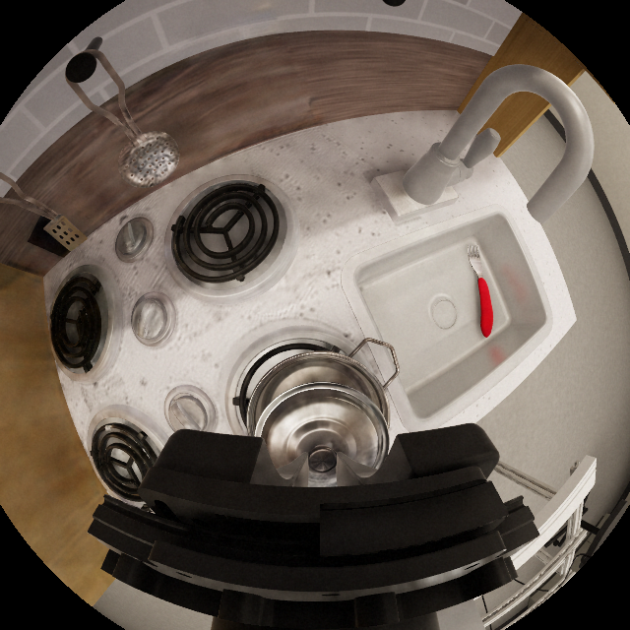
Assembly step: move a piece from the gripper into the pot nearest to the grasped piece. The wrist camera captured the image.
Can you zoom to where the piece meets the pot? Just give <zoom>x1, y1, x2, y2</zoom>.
<zoom>170, 250, 470, 550</zoom>
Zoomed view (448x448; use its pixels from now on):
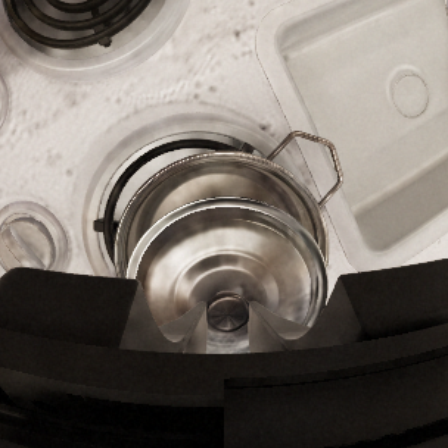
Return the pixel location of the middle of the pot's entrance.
(223, 259)
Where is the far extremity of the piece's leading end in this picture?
(246, 373)
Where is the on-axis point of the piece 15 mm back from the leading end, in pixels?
(227, 307)
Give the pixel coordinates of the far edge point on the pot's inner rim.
(244, 345)
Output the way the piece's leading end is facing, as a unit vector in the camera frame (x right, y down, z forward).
[0.02, 0.12, 0.99]
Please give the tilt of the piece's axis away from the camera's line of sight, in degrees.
23
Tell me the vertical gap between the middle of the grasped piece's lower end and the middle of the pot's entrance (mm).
5.8
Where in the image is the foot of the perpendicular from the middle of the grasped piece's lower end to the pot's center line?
(224, 263)
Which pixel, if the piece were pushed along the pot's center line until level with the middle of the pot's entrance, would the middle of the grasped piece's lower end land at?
(225, 289)
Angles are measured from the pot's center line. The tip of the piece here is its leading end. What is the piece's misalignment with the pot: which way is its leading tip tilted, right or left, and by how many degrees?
Right, 4 degrees
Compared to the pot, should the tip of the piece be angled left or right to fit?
Left.
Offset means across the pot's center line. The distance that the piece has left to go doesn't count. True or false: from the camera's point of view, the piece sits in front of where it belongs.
False
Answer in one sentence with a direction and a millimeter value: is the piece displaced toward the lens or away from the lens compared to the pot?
It is displaced 14.8 mm away from the lens.
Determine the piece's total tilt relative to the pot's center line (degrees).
4
